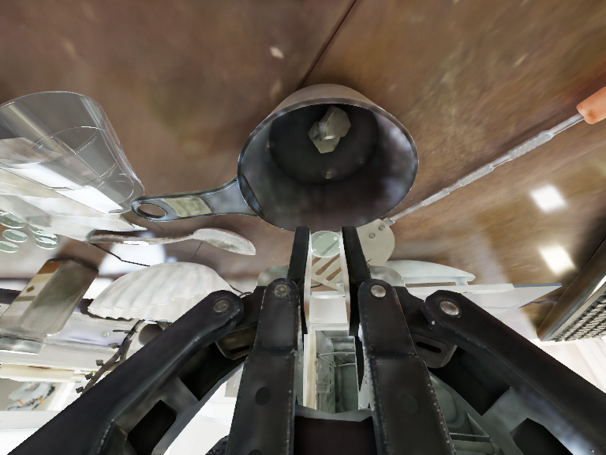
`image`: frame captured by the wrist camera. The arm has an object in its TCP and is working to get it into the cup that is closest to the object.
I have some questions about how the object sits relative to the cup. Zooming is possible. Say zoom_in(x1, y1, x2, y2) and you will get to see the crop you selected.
zoom_in(150, 20, 510, 380)
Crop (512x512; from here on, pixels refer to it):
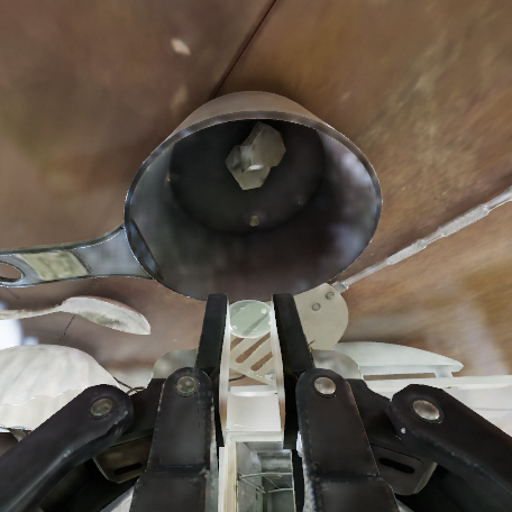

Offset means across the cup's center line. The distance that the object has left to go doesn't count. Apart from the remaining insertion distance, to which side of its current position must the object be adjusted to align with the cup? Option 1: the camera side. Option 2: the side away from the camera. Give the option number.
1

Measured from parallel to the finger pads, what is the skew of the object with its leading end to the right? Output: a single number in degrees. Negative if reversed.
0

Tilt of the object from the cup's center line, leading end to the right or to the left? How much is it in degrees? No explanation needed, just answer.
1° left
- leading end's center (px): (248, 311)
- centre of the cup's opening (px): (248, 239)
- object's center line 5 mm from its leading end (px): (249, 323)
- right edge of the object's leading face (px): (273, 310)
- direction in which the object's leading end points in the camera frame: [0.04, -0.81, 0.58]
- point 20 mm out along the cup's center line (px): (248, 282)
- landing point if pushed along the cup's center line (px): (248, 269)
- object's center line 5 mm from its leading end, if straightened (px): (248, 322)
